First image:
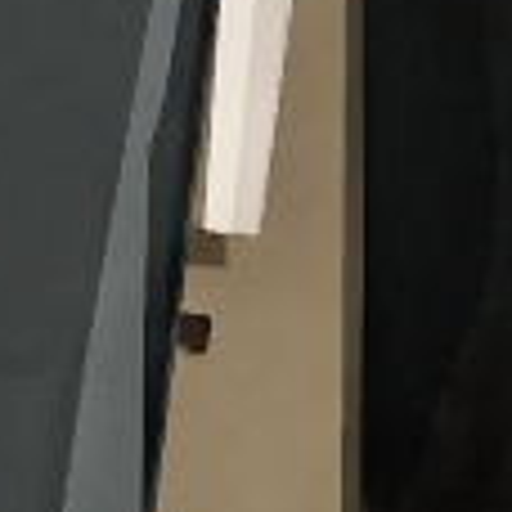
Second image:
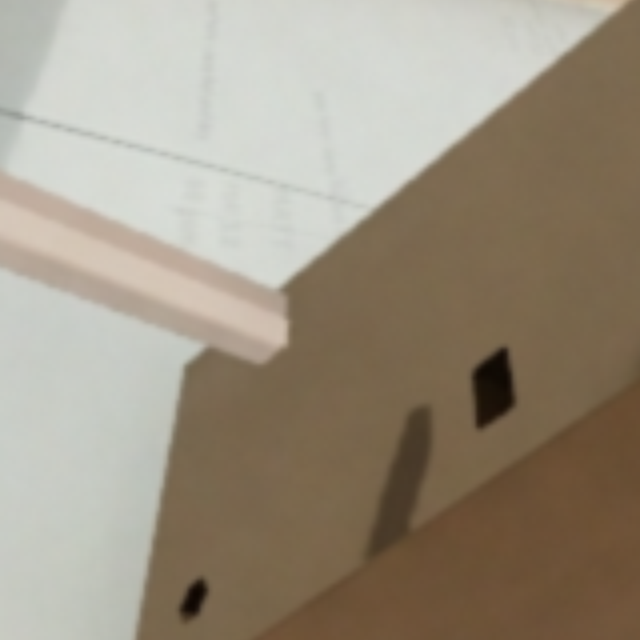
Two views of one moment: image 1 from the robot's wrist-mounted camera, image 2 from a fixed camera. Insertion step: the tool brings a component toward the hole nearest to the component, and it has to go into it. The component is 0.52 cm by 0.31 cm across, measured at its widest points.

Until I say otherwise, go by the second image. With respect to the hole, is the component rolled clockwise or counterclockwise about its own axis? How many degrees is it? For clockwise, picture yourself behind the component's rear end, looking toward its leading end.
Clockwise, 3°
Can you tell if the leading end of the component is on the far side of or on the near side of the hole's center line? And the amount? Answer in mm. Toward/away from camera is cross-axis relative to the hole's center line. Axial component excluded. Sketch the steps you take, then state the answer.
The second image: leading end at (276, 330), hole at (492, 387)
The first image: leading end at (233, 218), hole at (178, 331)
Let g be the gap along the axis, d the offset away from the second image's camera, and s the offset downward in the second image
s ≈ 3.2 mm
In the second image it looks 16.4 mm out along the axis: 0.8 g + 0.59 d - 0.01 s = 16.4
In the first image it looks 4.4 mm across the axis (right is positive): 0.79 d - 0.62 s = 4.4
Solving: g = 14.6 mm, d = 8.1 mm
=> Far side, 8.1 mm
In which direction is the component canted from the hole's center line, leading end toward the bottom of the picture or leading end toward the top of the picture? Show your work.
Leading end at (276, 330)
10 mm back along its center line: (146, 277)
If it were straight, that would be at (151, 271)
The difference has a component of 7.3 px toward the bottom of the picture
At about 15.3 px/mm, that's 7.3 / 15.3 = 0.5 mm
Its rear end leans asin(0.5 / 10) = 3° that way, so its leading end points toward the top of the picture
=> Up
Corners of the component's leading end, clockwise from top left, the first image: (209, 198), (263, 209), (257, 238), (203, 228)
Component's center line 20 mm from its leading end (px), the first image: (242, 135)
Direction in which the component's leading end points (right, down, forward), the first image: [0.05, 0.41, 0.91]
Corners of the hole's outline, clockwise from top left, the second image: (471, 369), (508, 343), (515, 406), (476, 433)
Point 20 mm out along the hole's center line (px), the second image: (277, 278)
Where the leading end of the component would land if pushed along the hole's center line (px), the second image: (423, 398)
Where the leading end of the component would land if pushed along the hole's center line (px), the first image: (227, 262)
